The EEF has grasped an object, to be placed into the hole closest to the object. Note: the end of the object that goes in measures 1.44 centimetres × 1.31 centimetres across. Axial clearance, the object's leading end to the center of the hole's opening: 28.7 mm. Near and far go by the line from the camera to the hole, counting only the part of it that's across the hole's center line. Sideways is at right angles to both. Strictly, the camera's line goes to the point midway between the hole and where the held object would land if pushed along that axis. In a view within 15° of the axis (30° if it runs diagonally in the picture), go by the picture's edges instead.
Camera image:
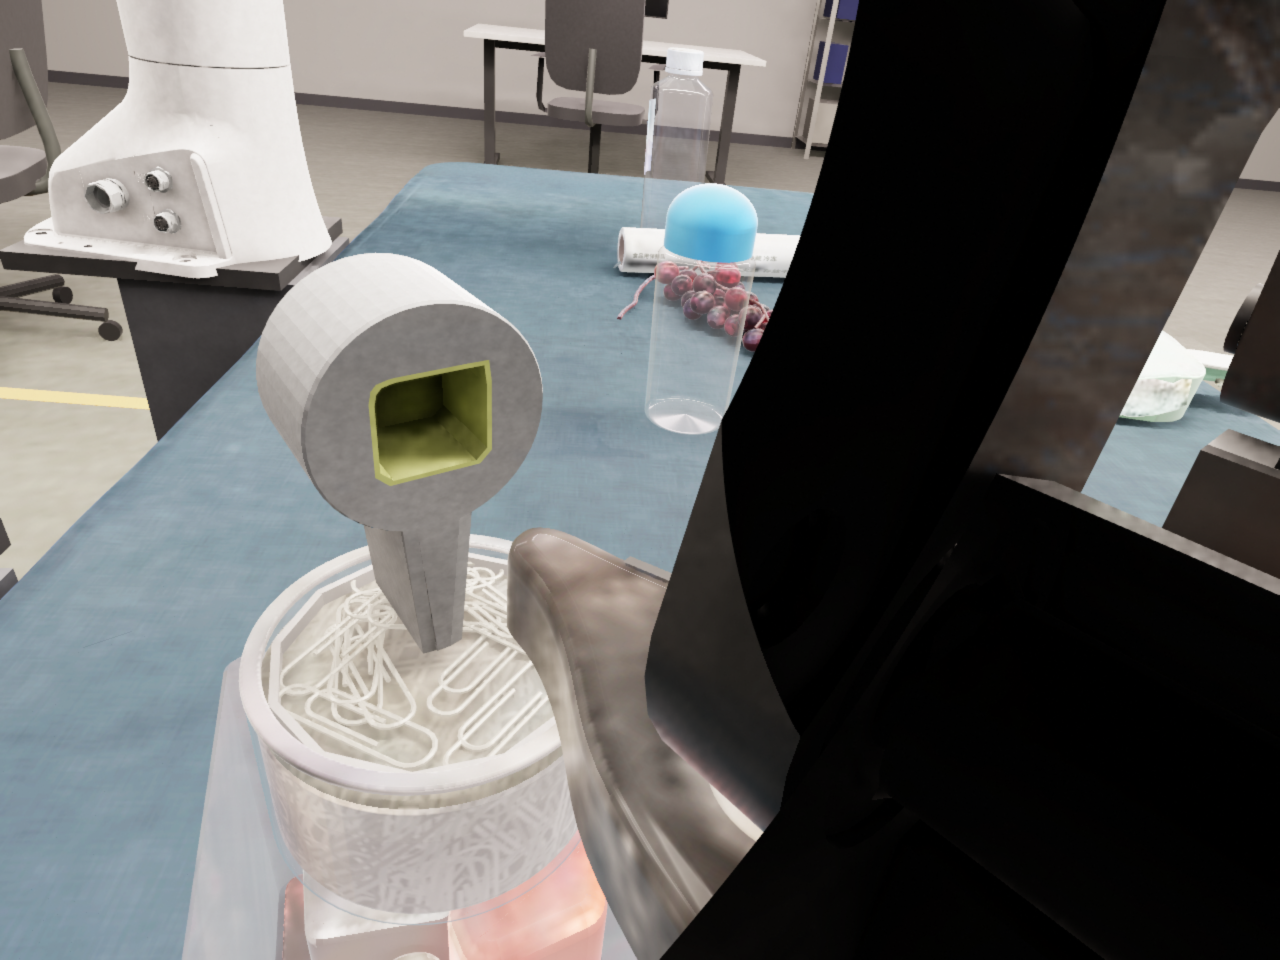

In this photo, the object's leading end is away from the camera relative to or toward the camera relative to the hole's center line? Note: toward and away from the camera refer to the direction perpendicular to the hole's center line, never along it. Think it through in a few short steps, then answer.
Leading end at (522, 569), hole at (434, 424)
Gap along the axis ≈ 28.7 mm
Pushed straight in, it lands at (424, 460)
Its miss has a component of 21.2 px away from the camera
Scale that way ≈ 5.81 px/mm
Offset = 21.2 / 5.81 = 3.6 mm
So: Away
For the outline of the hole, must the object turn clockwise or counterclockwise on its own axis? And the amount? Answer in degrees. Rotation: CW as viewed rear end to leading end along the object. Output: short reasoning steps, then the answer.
Across its leading end, its midline runs from (501, 577) to (542, 561)
Matched to the hole, that would run from (501, 578) to (542, 561)
So it's rolled about 1° clockwise
So: Counterclockwise, 1°
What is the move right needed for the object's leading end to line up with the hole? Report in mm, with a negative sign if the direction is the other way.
4.5
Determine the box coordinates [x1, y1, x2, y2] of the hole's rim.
[372, 364, 487, 483]
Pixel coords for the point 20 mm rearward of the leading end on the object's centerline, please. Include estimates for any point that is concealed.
(629, 664)
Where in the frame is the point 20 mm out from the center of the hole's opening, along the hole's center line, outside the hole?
(501, 492)
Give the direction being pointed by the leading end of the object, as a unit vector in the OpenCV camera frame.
[-0.65, -0.42, 0.63]
